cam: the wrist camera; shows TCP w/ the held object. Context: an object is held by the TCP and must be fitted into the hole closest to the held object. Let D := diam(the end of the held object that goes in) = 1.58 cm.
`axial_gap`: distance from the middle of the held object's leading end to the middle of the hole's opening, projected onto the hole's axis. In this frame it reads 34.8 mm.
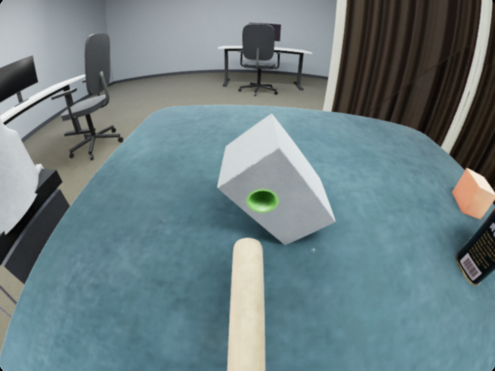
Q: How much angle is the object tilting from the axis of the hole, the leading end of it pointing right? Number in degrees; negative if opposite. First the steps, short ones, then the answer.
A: Leading end at [248, 243]
50 mm back along its center line: [245, 336]
If it were straight, that would be at [245, 336]
The difference has a component of 0.2 px right
At about 2.4 px/mm, that's 0.2 / 2.4 = 0.1 mm
Its back end leans asin(0.1 / 50) = 0° that way
Final answer: 0
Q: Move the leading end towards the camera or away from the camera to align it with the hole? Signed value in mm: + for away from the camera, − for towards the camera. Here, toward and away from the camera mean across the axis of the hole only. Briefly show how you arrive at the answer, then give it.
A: Leading end at [248, 243], hole at [262, 201]
Gap along the axis ≈ 34.8 mm
Pushed straight in, it lands at [249, 199]
Its miss has a component of 2.2 px towards the camera
Scale that way ≈ 1.1 px/mm
Offset = 2.2 / 1.1 = 2.0 mm
Final answer: 2.0
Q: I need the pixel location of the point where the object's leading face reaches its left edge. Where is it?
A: [235, 243]
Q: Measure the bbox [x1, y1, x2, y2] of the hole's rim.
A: [248, 190, 276, 211]
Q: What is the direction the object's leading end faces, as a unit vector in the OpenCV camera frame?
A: [0.02, -0.62, 0.78]
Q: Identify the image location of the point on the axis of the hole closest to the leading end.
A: [264, 245]
